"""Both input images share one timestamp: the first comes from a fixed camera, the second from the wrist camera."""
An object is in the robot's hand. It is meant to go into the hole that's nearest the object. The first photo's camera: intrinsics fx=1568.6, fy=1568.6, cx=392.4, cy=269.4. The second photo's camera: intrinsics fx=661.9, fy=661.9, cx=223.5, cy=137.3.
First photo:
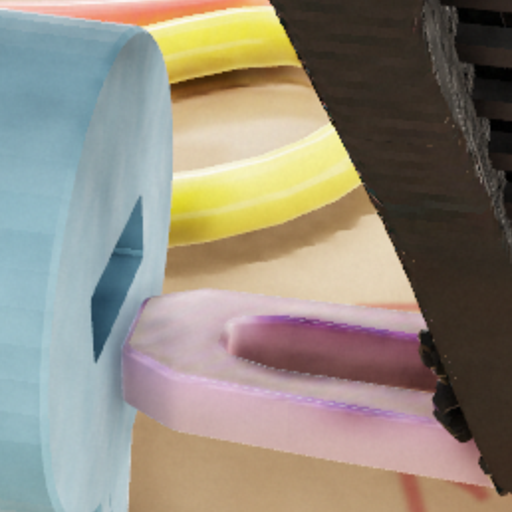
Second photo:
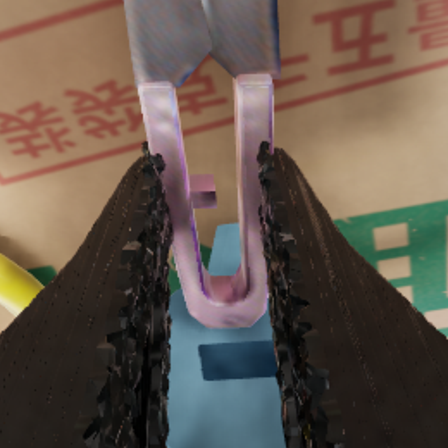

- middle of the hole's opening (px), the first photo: [118, 276]
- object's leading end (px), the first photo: [131, 348]
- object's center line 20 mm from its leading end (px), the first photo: [322, 376]
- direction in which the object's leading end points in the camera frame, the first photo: [-0.99, -0.14, 0.02]
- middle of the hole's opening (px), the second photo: [244, 359]
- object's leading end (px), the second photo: [227, 314]
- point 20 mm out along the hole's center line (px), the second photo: [242, 310]
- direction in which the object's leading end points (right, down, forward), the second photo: [0.06, 0.73, 0.68]
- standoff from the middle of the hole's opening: 0.4 mm
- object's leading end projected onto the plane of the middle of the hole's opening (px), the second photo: [227, 315]
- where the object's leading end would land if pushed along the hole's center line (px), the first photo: [127, 348]

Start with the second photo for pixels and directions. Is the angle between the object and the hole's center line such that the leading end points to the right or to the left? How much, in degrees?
0.7° right

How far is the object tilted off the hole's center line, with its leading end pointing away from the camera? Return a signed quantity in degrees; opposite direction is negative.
-1.1

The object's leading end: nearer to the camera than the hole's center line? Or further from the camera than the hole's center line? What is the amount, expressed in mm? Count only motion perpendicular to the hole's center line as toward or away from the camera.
11.2 mm further

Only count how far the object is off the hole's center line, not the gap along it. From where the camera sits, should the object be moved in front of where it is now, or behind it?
in front

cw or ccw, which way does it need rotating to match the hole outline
ccw
